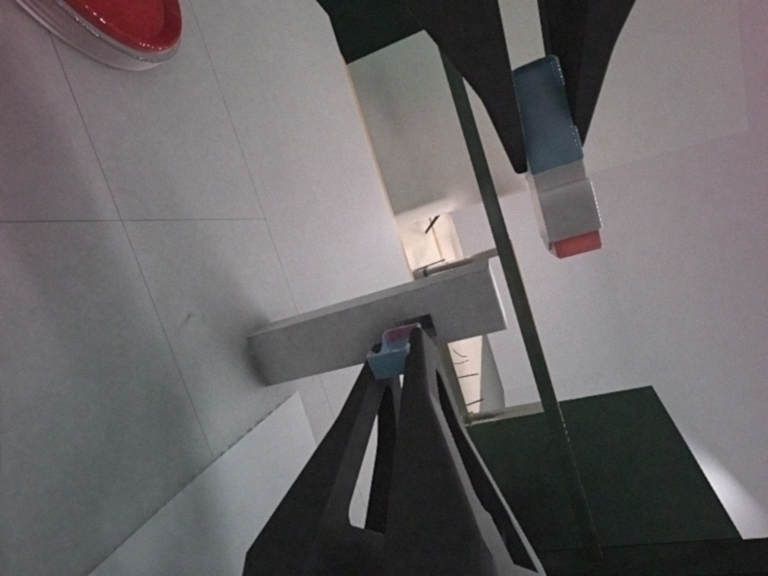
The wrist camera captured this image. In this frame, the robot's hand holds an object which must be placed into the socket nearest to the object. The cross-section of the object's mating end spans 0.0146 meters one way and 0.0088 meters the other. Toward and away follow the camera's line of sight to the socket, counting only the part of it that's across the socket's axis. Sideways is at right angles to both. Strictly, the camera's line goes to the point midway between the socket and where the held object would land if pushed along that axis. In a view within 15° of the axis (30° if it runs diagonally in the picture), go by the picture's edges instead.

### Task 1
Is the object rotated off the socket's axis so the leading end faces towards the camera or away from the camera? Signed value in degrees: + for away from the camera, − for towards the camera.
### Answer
-5

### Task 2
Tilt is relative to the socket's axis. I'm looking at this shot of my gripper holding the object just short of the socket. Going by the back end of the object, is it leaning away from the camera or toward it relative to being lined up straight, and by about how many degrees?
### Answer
Away from the camera, 5°

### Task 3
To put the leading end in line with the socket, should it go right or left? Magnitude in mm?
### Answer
2 mm right

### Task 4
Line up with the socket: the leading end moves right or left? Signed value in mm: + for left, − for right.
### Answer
-2

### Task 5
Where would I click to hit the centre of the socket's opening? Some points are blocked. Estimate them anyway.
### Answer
(415, 329)

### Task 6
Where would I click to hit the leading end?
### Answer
(406, 336)

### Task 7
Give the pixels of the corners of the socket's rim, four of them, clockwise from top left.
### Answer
(393, 322), (430, 313), (437, 336), (401, 344)

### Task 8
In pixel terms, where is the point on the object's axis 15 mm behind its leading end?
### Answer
(396, 354)

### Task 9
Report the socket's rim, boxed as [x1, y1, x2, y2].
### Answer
[393, 313, 437, 344]

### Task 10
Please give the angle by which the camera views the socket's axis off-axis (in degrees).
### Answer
21

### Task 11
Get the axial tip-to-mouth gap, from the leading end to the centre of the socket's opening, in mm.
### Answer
11

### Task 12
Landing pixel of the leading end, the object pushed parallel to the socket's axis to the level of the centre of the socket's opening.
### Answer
(411, 327)
